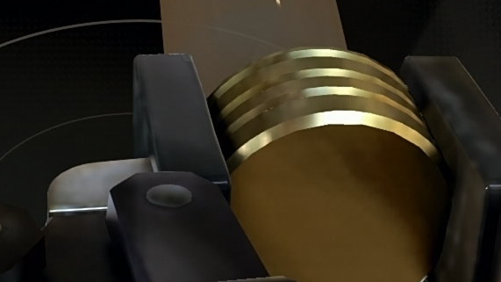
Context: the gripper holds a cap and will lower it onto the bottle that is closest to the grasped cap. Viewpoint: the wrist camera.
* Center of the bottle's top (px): (261, 97)
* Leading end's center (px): (304, 152)
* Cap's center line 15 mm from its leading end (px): (326, 221)
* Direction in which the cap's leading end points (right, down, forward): [-0.07, -0.51, 0.86]
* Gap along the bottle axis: 9.1 mm
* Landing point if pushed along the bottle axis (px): (295, 102)

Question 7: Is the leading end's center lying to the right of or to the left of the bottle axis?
Right

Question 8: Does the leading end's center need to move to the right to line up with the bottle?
No

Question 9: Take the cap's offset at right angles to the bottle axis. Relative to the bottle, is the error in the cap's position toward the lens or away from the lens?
Away from the lens

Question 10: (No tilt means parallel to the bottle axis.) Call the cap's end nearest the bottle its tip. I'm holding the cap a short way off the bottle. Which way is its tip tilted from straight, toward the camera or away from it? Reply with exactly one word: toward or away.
away

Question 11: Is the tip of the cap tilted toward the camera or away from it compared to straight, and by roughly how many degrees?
Away from the camera, 13°

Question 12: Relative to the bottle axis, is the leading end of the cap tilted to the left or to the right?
Left

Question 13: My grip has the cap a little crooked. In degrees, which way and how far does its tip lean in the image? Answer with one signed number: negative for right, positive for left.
4°
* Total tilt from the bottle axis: 14°
